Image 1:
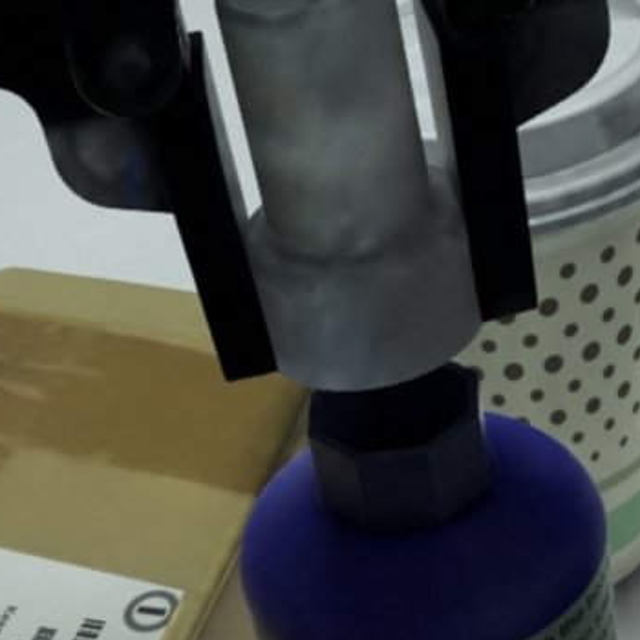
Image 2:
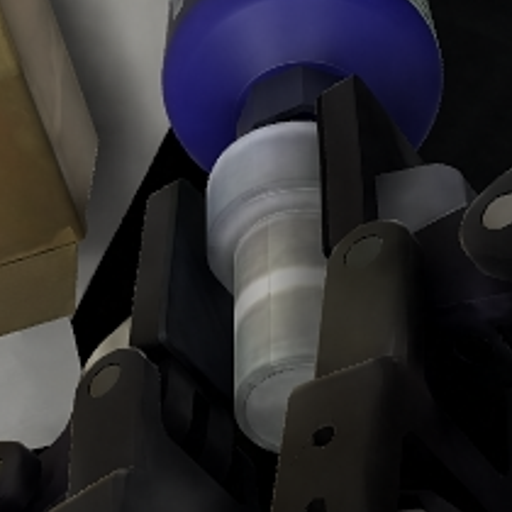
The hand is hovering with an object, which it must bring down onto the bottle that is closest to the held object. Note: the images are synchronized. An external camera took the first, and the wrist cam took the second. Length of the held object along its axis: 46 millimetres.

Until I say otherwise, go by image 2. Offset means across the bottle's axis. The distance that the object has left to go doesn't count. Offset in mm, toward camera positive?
2.2 mm

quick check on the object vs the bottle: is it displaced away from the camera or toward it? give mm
toward the camera, 2.2 mm

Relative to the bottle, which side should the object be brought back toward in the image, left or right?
Right

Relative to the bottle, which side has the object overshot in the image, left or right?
Left
